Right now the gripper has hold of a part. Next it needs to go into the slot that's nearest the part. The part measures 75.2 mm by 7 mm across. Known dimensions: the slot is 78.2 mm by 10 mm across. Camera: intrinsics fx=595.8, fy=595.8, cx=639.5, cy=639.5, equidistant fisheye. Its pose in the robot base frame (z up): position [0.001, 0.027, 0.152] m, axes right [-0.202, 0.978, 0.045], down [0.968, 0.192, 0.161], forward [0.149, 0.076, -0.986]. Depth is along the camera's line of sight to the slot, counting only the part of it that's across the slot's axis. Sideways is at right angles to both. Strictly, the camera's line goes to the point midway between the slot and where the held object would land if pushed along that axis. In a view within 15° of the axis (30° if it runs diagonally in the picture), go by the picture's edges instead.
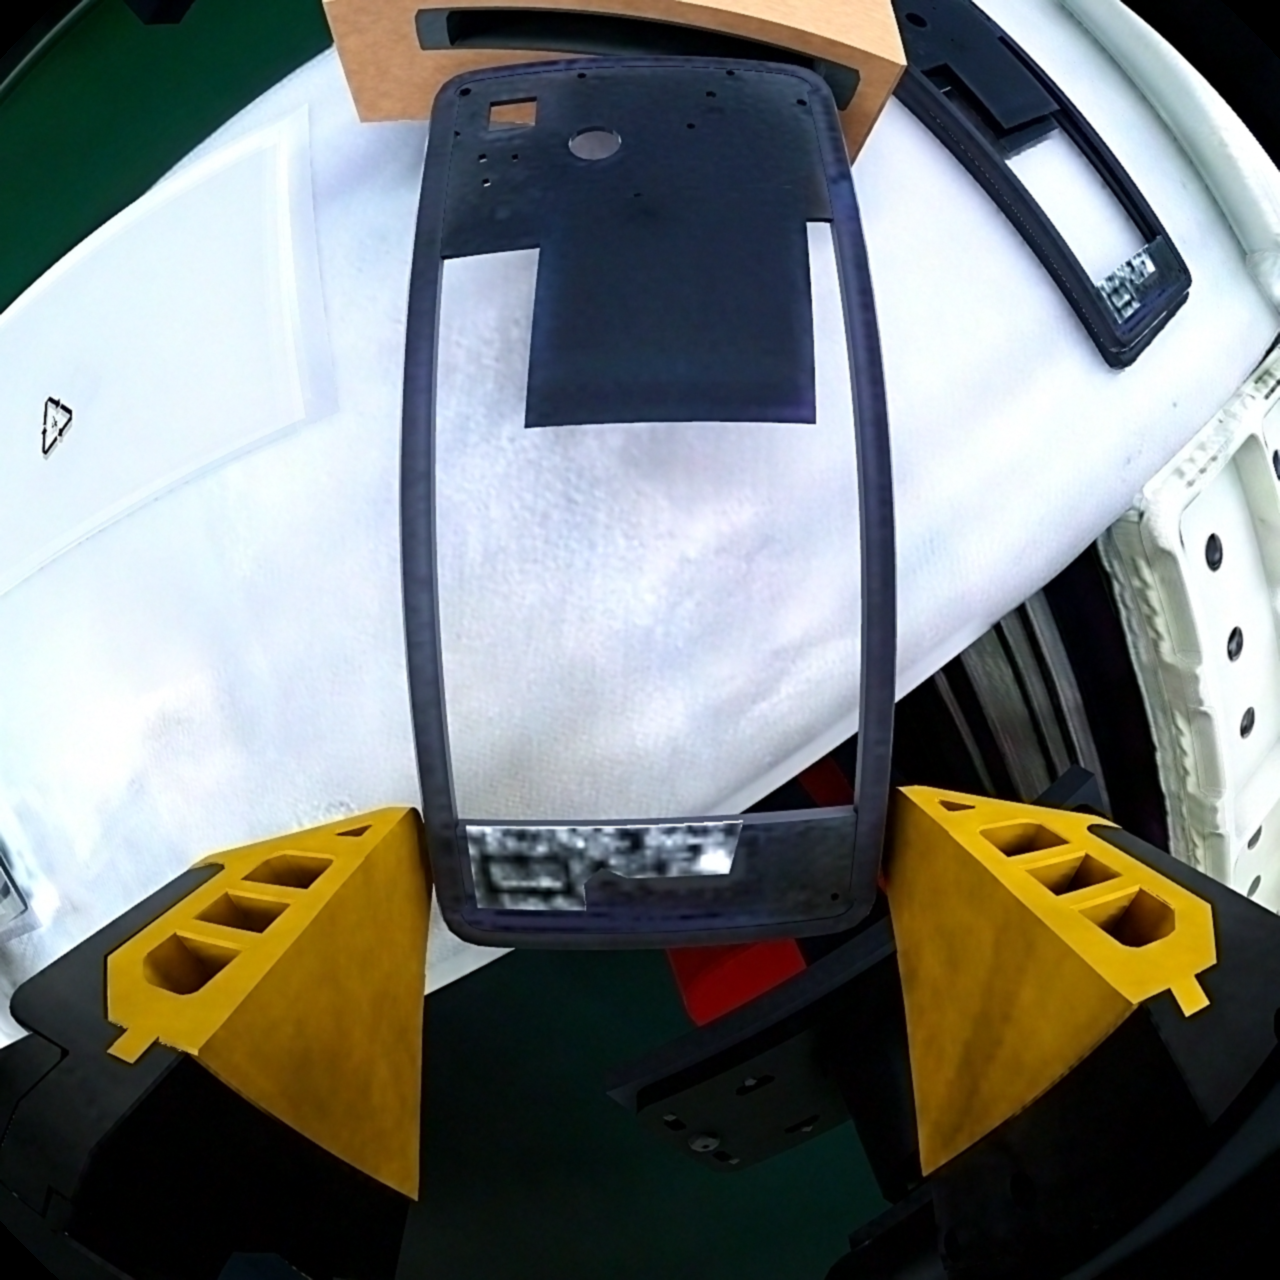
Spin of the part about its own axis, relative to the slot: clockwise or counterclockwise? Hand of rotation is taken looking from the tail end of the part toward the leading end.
Counterclockwise

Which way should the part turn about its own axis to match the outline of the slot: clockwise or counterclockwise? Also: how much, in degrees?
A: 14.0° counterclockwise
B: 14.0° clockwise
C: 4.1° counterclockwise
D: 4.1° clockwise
D

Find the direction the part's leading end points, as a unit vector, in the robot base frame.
[-0.97, -0.23, -0.05]

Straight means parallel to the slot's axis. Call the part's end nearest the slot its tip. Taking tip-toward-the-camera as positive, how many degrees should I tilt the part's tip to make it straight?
-7.4 degrees

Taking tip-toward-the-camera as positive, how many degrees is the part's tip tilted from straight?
7.4 degrees

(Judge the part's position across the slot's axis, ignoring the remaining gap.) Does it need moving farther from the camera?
No.

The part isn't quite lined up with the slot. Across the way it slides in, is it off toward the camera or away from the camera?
away

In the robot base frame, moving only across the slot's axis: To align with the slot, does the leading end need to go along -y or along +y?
-y

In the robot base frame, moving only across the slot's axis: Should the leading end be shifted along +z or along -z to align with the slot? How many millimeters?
+z, 1.4 mm

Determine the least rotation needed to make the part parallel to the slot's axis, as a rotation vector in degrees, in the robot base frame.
[3, -11, -13]

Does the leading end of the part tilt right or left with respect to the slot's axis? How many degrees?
Left, 15.8°
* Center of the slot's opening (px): (630, 37)
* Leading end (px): (632, 64)
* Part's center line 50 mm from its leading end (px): (640, 262)
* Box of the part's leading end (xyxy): [450, 64, 814, 92]
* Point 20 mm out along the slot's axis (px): (609, 80)
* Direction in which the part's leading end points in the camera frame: [-0.03, -0.99, -0.11]
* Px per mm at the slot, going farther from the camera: 3.8
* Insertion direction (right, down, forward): [0.18, -0.98, 0.10]
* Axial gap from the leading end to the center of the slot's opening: 9.8 mm
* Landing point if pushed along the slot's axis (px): (642, 45)
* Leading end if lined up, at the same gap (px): (620, 57)
